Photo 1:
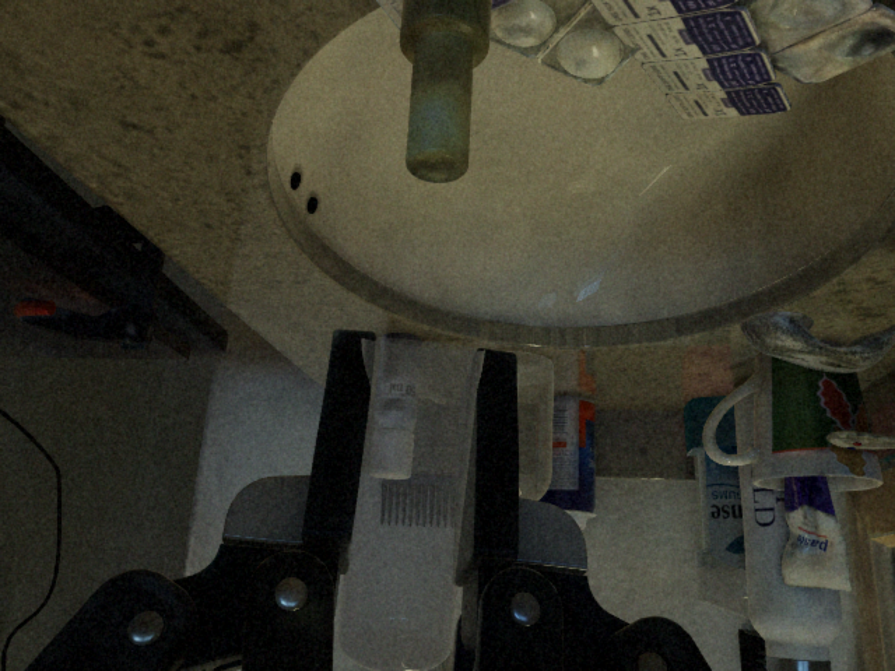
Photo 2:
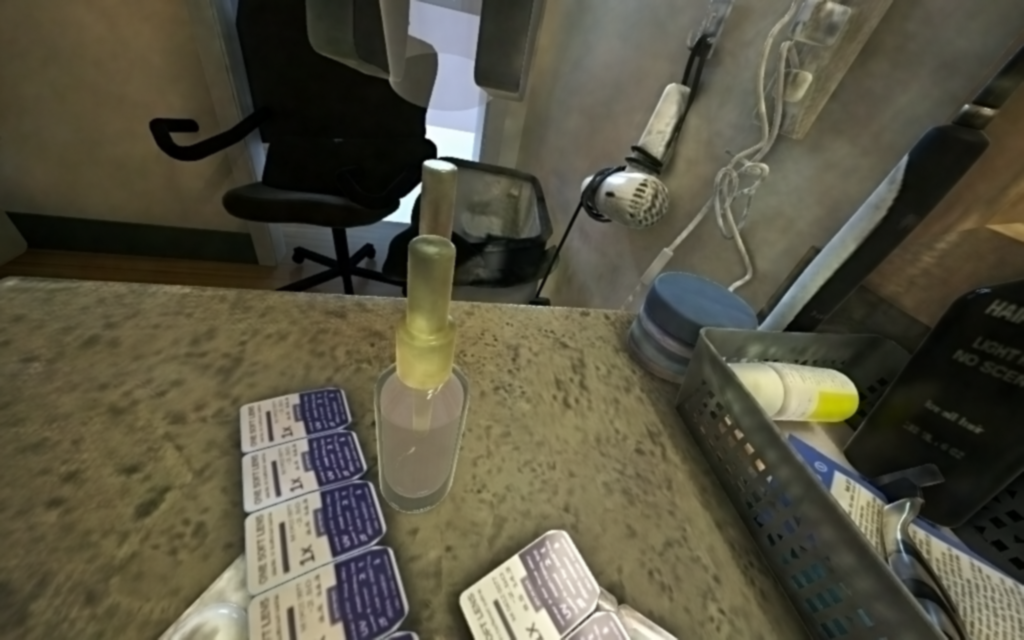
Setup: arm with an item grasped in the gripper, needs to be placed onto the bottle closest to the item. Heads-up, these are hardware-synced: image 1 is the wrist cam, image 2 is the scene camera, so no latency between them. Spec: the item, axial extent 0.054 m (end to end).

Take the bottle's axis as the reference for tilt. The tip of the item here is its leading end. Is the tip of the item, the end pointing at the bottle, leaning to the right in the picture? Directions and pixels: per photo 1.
Yes

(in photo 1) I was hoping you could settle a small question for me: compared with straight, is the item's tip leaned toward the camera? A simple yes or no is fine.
Yes

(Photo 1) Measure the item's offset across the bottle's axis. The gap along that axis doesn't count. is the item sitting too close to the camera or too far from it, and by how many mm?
too close to the camera, 2.7 mm

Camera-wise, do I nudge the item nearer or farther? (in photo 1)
farther

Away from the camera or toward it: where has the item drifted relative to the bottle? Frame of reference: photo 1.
Toward it
